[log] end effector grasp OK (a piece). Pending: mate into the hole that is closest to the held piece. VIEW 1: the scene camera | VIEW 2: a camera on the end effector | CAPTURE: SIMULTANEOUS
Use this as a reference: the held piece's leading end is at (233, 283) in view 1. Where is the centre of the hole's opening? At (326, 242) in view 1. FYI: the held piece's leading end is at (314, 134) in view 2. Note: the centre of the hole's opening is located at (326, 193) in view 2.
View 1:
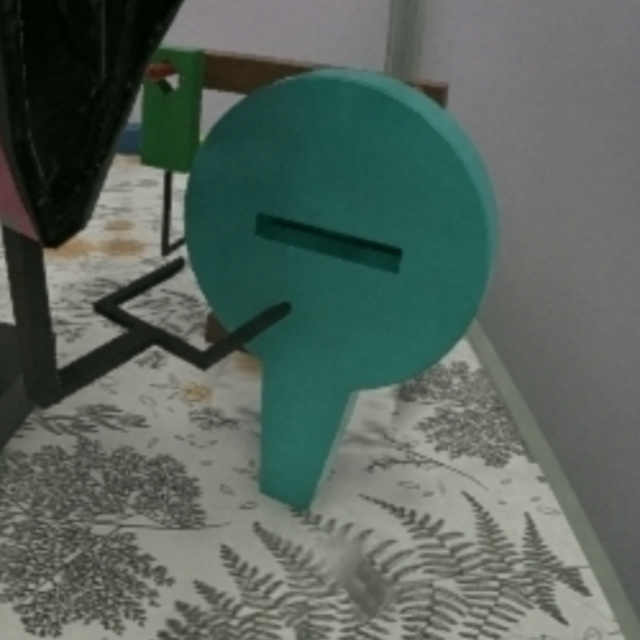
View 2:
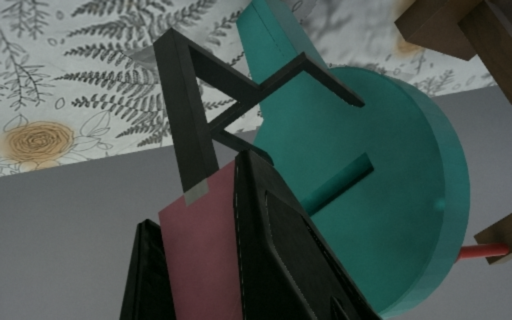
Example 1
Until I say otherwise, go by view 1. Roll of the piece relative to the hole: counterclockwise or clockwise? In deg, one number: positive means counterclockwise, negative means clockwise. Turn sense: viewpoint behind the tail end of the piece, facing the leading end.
1.0
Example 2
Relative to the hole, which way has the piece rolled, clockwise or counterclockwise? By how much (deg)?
Counterclockwise, 1.0°
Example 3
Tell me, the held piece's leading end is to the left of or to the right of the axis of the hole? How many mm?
Left, 22.0 mm
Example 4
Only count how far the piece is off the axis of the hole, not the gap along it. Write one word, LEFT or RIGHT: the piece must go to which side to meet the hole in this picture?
RIGHT
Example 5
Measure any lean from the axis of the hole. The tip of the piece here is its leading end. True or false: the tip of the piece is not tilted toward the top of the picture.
False
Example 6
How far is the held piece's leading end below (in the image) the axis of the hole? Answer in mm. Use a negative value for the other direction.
11.1
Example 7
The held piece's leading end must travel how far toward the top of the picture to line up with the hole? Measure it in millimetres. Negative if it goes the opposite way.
11.1
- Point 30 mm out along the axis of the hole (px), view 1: (290, 273)
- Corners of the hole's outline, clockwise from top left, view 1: (256, 211), (402, 248), (398, 274), (254, 236)
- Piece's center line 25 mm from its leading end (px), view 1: (178, 315)
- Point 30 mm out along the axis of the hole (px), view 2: (275, 189)
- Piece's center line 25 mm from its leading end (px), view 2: (275, 110)
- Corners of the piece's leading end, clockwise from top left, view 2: (268, 161), (362, 98), (365, 105), (271, 168)
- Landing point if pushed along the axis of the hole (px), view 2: (351, 141)
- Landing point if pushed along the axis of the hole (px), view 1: (262, 260)
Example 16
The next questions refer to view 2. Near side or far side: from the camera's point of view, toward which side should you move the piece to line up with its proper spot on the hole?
Far side
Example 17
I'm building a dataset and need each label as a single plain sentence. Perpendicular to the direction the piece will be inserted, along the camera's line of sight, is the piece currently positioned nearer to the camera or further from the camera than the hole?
It is positioned nearer to the camera.
